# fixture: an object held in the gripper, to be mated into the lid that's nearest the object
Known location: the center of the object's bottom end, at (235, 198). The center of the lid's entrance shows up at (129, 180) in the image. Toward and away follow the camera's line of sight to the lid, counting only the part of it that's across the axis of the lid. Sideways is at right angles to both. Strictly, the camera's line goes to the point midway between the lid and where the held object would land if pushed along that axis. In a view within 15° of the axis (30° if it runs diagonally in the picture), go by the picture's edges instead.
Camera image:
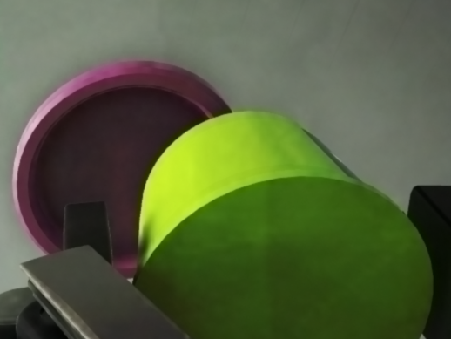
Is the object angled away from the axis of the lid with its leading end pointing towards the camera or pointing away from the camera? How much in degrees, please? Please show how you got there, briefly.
If it were straight, the object would be seen about 26° from end-on
It's seen about 24° from end-on
Its back end leans 26 - 24 = 2° towards the camera, so its leading end points away from the camera
Final answer: 2 degrees away
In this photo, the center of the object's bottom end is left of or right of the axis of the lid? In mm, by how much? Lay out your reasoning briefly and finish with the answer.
Leading end at (235, 198), lid at (129, 180)
Gap along the axis ≈ 16.7 mm
Pushed straight in, it lands at (222, 167)
Its miss has a component of 92.5 px right
Scale that way ≈ 4.75 px/mm
Offset = 92.5 / 4.75 = 19.5 mm
Final answer: 19.5 mm right
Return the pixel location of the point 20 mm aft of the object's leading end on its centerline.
(255, 239)
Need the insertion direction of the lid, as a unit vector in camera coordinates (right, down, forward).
[0.00, -0.50, 0.87]
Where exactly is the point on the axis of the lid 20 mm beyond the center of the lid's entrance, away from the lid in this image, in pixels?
(137, 219)
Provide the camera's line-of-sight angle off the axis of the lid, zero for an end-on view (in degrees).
23
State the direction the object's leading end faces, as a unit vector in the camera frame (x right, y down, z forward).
[0.00, -0.47, 0.88]
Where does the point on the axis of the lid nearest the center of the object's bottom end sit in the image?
(135, 212)
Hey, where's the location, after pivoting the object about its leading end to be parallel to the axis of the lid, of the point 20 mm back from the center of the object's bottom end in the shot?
(255, 242)
